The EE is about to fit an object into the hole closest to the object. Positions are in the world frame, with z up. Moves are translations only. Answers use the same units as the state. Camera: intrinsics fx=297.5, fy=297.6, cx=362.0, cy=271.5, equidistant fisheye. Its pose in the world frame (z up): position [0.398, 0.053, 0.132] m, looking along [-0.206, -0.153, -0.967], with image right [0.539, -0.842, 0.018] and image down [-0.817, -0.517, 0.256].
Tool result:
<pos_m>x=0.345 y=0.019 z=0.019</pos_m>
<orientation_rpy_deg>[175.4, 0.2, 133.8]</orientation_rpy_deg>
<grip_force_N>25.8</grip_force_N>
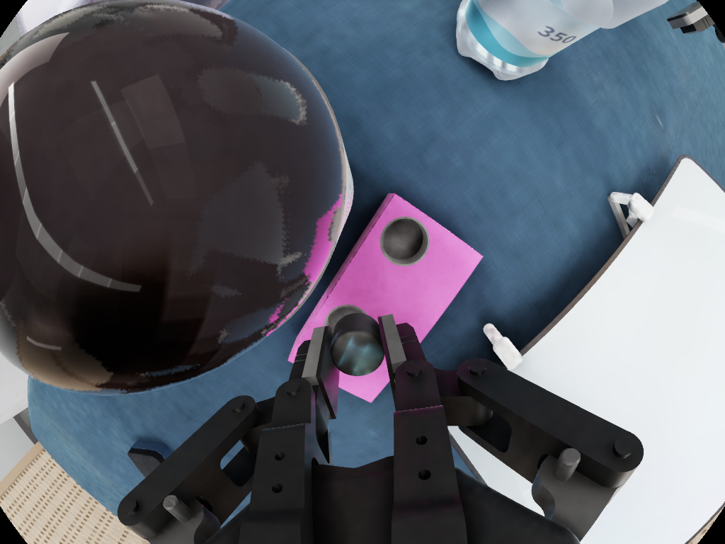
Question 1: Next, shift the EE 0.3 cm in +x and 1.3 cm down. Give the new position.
x=0.348 y=0.019 z=0.006
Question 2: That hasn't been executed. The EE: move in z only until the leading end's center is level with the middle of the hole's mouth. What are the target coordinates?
x=0.345 y=0.019 z=-0.003
